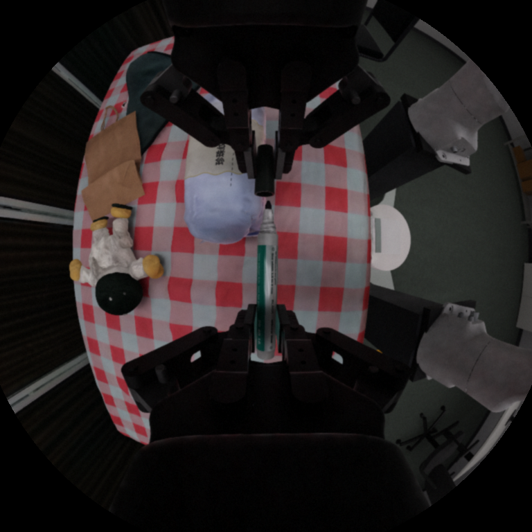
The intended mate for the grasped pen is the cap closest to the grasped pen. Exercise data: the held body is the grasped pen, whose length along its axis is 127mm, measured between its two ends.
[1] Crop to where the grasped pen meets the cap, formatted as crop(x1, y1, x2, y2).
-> crop(220, 170, 320, 270)
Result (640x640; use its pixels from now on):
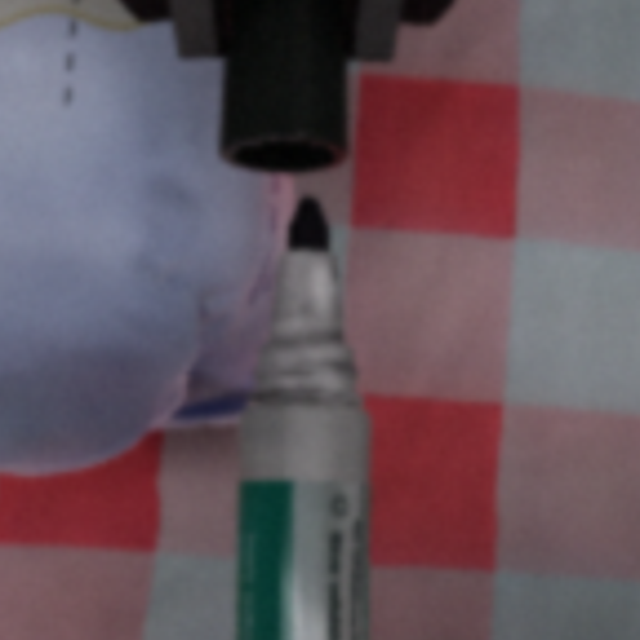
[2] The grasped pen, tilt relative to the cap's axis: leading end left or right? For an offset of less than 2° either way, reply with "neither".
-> neither
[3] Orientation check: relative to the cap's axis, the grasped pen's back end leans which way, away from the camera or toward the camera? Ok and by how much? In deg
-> Toward, 0.6°
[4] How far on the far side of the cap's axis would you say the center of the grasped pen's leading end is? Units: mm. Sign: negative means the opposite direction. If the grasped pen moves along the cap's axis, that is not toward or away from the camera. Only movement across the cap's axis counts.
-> -2.8
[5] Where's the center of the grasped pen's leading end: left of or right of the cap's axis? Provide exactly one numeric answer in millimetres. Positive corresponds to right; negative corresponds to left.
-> 3.1
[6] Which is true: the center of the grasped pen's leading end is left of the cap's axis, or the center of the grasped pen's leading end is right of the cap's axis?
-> Right
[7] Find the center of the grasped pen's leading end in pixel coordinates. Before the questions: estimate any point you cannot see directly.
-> (308, 197)
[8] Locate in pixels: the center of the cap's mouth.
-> (284, 156)
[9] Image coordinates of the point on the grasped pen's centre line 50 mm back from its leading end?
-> (302, 605)
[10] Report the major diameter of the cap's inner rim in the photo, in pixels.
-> 102 px
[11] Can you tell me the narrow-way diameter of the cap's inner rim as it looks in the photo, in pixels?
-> 29 px
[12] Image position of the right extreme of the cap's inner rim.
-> (335, 157)
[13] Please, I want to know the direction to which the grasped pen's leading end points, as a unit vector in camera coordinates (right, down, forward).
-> [0.02, -1.00, -0.05]
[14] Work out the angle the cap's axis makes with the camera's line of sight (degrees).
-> 72.9°
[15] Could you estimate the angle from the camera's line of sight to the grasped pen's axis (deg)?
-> 74.2°
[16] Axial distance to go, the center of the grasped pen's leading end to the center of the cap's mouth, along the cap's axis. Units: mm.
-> 6.2 mm
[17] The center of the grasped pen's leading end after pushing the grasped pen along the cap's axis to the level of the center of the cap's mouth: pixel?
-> (309, 149)
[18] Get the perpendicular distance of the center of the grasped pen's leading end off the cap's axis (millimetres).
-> 4.2 mm
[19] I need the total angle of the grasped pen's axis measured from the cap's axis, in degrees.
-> 0.6°
